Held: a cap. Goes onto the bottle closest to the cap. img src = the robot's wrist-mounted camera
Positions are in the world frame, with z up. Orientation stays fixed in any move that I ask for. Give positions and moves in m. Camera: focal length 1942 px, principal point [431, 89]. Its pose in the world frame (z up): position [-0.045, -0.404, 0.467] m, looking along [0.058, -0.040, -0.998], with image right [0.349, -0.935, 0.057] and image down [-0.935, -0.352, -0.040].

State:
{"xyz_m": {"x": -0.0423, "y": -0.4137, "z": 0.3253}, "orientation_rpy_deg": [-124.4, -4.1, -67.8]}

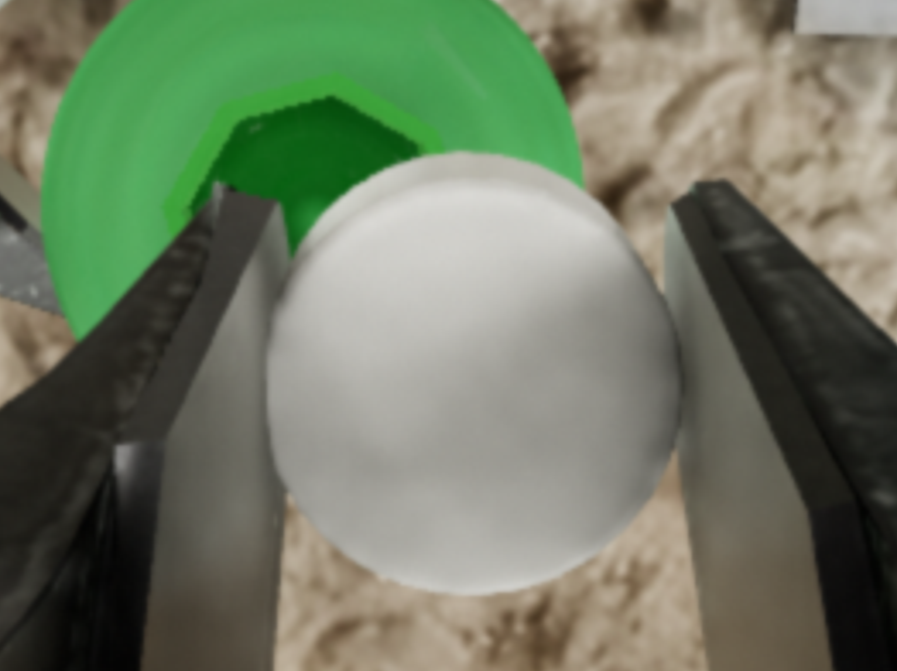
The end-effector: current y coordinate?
-0.4137
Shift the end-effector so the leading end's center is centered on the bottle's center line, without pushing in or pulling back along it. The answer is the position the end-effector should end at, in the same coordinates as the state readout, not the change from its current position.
{"x": -0.0380, "y": -0.3997, "z": 0.3253}
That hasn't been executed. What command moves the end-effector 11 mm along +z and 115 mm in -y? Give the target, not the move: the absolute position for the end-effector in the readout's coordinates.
{"x": -0.0423, "y": -0.5287, "z": 0.3363}
